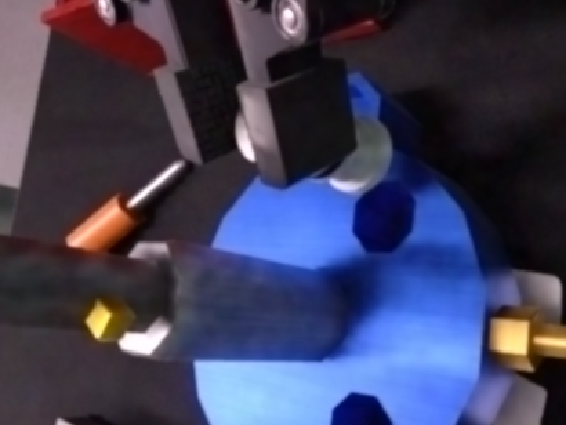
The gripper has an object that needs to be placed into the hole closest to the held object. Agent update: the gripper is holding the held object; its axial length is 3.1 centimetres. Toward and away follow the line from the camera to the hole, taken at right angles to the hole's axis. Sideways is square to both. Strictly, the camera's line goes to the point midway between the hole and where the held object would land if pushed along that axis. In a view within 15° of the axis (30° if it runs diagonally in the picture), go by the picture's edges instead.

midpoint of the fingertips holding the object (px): (263, 151)
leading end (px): (364, 157)
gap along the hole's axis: 13.0 mm

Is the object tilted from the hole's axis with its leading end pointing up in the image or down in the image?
up

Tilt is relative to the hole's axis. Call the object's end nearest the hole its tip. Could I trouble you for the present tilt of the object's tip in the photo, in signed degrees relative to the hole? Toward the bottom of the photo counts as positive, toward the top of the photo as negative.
-3°
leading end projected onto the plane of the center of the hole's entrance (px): (393, 173)
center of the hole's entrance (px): (382, 216)

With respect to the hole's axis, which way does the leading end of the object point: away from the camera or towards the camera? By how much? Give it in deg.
1 degree towards
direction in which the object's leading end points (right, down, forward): [0.57, 0.10, 0.82]
